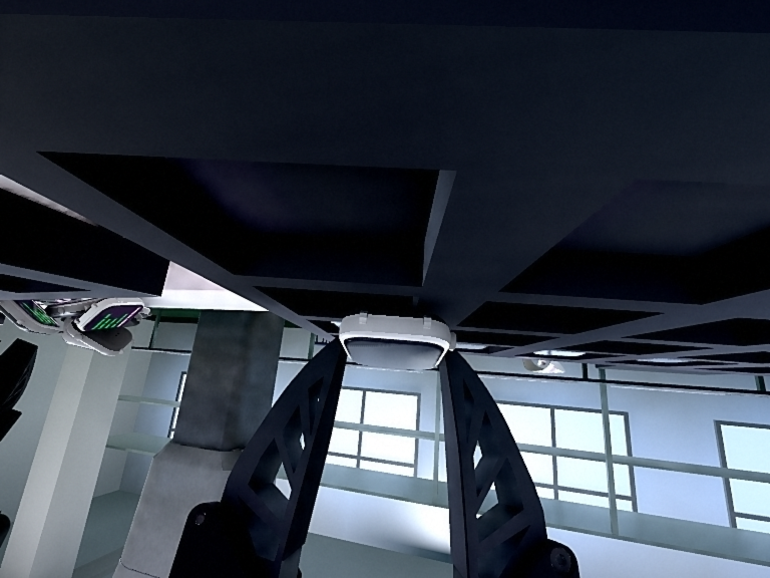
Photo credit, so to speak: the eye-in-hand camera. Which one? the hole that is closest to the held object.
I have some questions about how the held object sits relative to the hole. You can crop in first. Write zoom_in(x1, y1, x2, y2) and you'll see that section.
zoom_in(190, 98, 670, 578)
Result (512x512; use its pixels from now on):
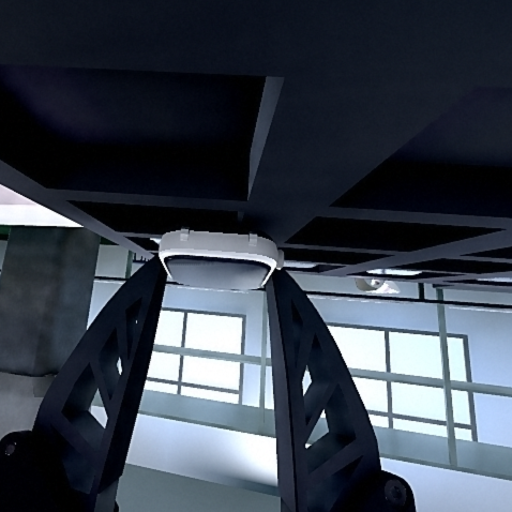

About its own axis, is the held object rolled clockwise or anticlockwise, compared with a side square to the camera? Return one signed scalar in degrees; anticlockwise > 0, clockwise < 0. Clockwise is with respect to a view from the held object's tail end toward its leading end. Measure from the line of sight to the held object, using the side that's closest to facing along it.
+1

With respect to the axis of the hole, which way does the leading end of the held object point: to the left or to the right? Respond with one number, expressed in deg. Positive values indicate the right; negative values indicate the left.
+1

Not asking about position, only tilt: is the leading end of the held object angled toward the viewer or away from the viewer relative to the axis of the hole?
away

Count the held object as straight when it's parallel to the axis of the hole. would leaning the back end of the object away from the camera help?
yes

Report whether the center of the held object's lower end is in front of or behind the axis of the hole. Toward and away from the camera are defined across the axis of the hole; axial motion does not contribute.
in front

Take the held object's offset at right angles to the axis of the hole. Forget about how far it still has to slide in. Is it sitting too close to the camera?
Yes
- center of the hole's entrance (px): [167, 223]
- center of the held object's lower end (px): [218, 243]
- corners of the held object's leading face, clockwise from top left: [165, 218], [274, 226], [258, 261], [178, 255]
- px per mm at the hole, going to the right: 2.7
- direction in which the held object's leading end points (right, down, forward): [0.08, -0.91, 0.40]
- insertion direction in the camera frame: [0.08, -0.97, 0.25]
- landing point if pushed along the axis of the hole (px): [220, 226]
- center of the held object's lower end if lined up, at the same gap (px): [165, 240]
